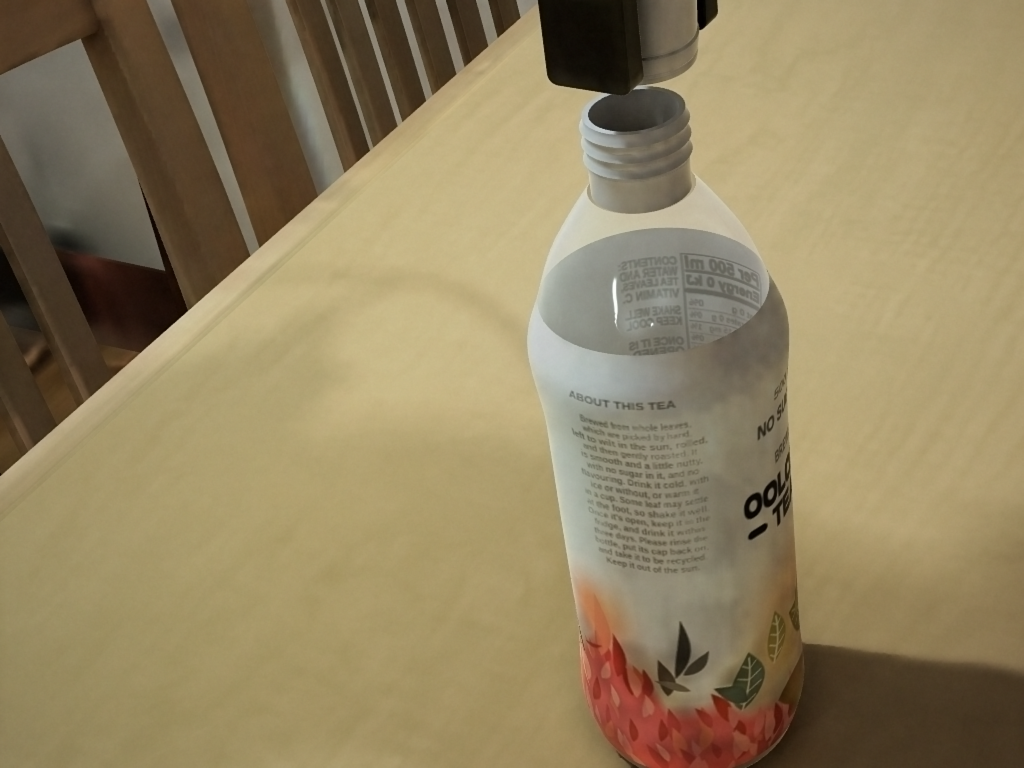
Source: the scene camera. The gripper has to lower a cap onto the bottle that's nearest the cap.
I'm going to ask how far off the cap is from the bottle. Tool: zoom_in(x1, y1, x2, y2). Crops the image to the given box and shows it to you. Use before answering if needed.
zoom_in(530, 0, 740, 210)
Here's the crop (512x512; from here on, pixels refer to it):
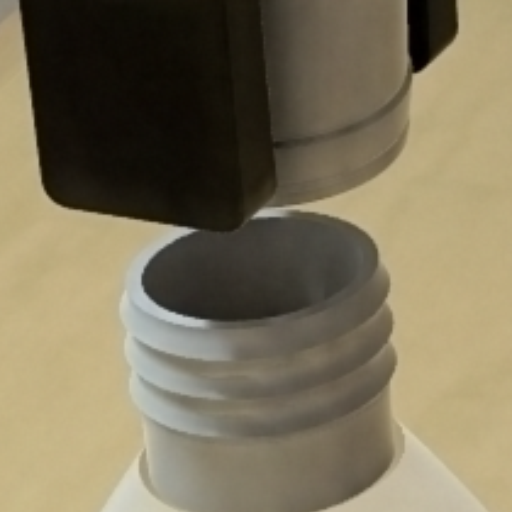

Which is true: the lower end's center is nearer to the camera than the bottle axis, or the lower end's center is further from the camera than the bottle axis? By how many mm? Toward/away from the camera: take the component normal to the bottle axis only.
0.1 mm nearer

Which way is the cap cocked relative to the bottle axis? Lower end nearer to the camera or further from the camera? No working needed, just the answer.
Further

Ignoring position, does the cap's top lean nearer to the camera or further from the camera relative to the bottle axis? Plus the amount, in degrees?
4 degrees nearer

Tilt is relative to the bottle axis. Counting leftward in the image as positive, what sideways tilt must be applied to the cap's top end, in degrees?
7°

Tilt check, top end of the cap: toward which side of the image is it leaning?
Right
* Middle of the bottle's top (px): [251, 267]
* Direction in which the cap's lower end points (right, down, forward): [0.01, 0.77, 0.64]
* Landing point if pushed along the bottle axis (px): [252, 268]
